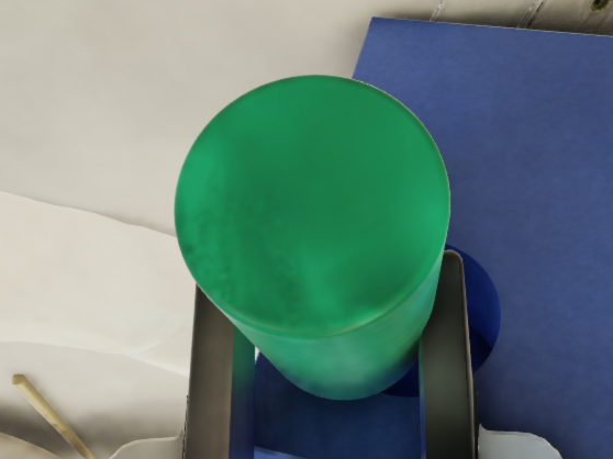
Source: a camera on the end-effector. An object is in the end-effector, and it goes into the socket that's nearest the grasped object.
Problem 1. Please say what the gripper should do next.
Swing the object's tail end 14° away from the camera, pivoting on its leading end. Shift the object 11.5 mm right. Then guide it straight in.
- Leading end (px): (344, 315)
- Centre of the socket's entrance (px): (411, 314)
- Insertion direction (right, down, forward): [0.18, 0.44, 0.88]
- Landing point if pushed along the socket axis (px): (349, 330)
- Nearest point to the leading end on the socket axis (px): (408, 299)
